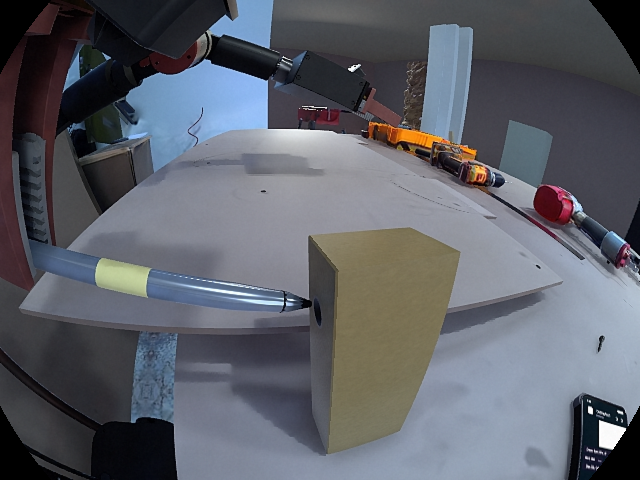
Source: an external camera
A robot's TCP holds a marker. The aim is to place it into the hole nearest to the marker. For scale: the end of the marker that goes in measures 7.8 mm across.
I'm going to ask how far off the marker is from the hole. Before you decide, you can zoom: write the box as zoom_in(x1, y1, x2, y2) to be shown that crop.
zoom_in(210, 230, 340, 360)
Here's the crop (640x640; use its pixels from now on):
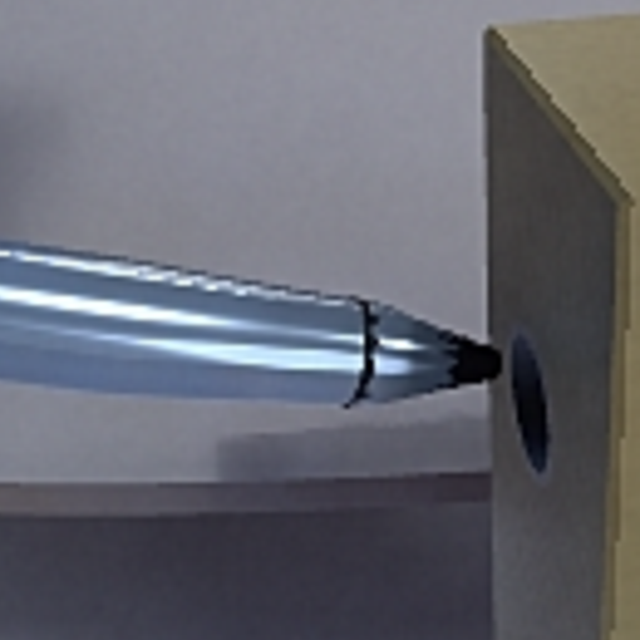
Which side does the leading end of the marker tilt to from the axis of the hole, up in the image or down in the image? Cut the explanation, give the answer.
Down
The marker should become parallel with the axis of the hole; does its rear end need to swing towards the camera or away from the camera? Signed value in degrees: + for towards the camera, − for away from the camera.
-13
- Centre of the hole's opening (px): (529, 403)
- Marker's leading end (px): (496, 364)
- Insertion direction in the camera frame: [0.96, -0.08, 0.26]
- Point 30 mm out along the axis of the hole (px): (67, 458)
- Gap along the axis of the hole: 1.3 mm
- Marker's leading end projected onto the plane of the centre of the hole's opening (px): (514, 361)
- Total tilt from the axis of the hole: 17°
